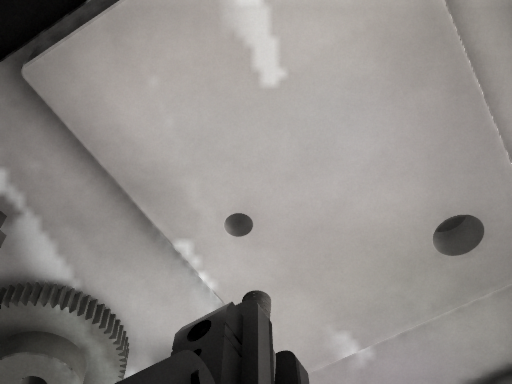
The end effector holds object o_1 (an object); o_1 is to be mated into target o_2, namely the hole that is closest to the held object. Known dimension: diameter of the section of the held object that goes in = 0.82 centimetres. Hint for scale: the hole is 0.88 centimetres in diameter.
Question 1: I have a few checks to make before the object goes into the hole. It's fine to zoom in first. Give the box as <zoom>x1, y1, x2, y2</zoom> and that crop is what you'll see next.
<zoom>160, 170, 300, 310</zoom>
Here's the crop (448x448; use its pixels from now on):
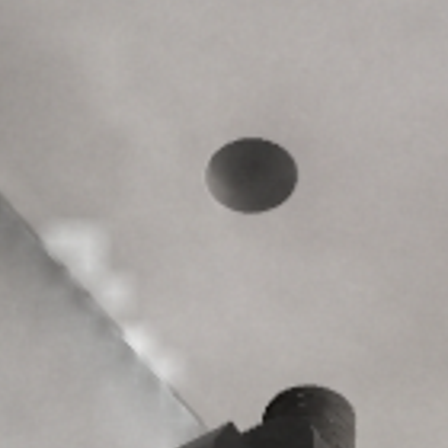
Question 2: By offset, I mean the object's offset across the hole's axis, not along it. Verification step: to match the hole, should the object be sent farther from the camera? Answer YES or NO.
NO
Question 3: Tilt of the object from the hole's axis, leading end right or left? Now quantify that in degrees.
right, 7.4°
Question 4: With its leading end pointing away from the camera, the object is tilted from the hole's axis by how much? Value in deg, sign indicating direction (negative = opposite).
+2.9
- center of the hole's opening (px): [250, 176]
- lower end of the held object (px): [309, 420]
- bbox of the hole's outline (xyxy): [205, 139, 295, 213]
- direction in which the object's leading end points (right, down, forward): [0.08, -0.50, 0.86]
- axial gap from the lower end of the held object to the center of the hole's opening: 29.7 mm
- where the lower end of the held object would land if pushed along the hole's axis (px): [294, 216]
